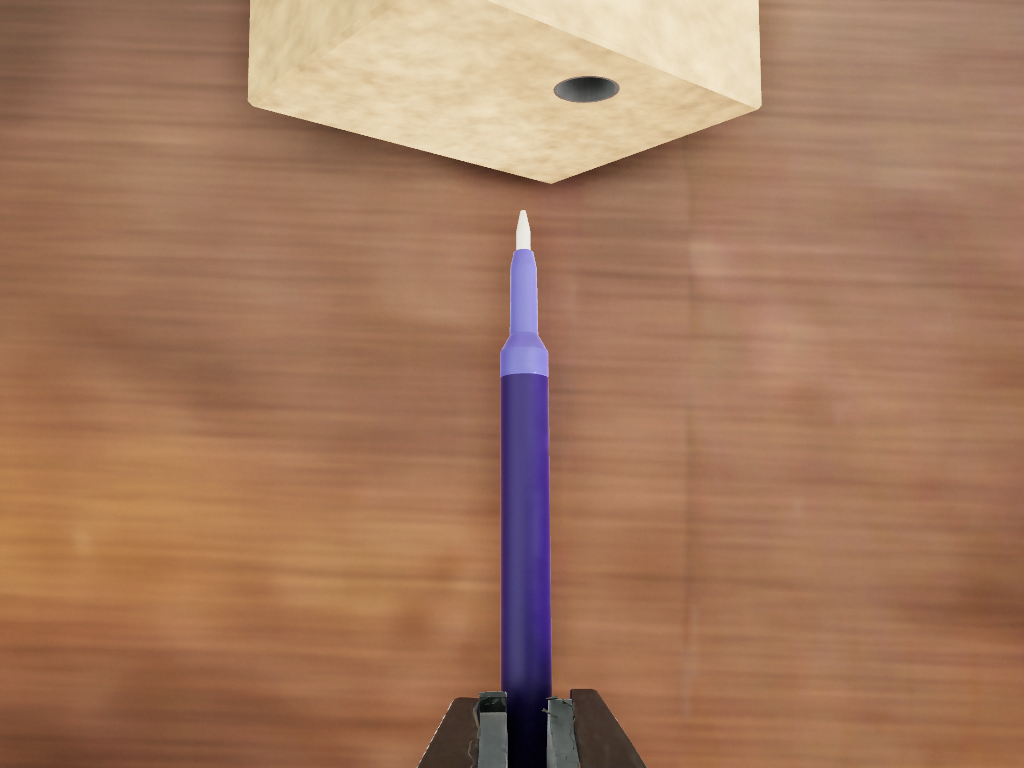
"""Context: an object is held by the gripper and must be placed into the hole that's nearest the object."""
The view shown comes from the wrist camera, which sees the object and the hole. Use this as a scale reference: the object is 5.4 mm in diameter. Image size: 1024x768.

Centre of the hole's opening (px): (586, 89)
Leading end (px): (523, 211)
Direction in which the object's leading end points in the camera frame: [0.00, -0.97, 0.22]
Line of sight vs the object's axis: 67 deg
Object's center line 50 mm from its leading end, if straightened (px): (525, 651)
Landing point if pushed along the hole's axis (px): (522, 81)
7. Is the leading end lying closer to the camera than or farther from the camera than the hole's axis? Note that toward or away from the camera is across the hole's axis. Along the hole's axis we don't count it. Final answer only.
Closer
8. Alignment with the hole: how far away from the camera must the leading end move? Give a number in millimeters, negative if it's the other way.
3
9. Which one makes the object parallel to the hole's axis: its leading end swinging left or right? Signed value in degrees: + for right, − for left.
0
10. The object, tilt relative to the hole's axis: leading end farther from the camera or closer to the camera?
Farther
